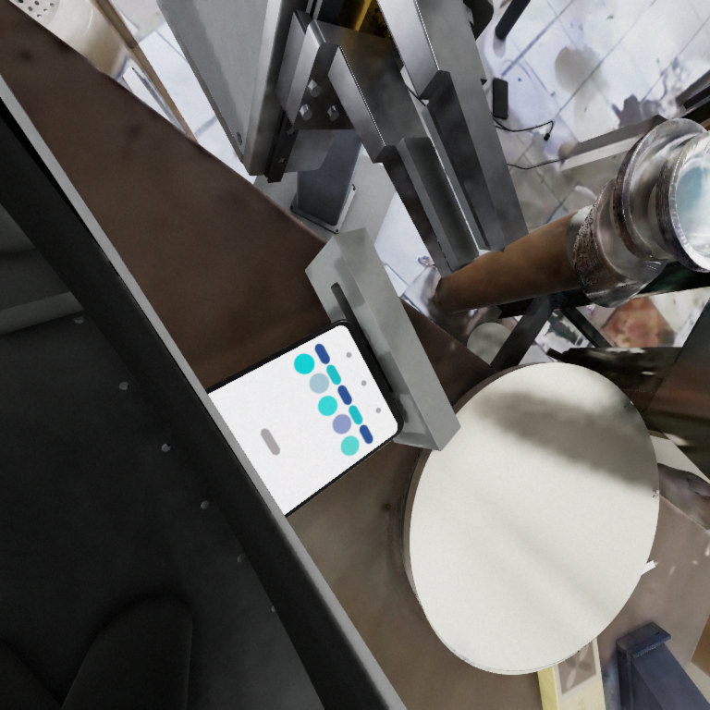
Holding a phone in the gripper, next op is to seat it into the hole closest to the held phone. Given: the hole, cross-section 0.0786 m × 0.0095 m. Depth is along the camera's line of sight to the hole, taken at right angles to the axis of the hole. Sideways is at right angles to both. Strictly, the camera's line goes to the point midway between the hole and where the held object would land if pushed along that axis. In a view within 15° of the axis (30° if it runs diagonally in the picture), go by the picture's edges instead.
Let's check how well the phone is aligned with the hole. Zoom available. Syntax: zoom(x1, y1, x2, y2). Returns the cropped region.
zoom(210, 230, 510, 530)
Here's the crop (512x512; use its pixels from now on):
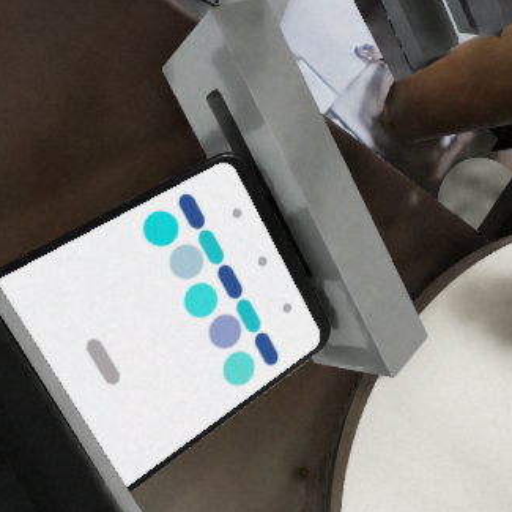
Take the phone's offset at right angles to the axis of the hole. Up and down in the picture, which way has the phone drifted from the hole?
Down
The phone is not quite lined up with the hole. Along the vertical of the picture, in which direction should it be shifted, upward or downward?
Upward
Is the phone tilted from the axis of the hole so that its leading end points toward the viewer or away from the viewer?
Toward
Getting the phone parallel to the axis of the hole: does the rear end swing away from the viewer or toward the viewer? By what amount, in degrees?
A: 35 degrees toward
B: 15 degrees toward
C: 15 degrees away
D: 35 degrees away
B
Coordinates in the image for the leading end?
(287, 243)
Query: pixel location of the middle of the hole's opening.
(261, 191)
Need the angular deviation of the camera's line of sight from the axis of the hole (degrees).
54 degrees
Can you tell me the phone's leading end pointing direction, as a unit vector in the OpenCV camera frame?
[0.82, -0.48, 0.30]
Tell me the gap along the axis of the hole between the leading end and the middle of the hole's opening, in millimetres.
4 mm
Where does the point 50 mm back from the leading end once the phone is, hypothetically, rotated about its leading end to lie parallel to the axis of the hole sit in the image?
(172, 325)
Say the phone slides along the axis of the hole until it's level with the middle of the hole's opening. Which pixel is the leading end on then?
(293, 238)
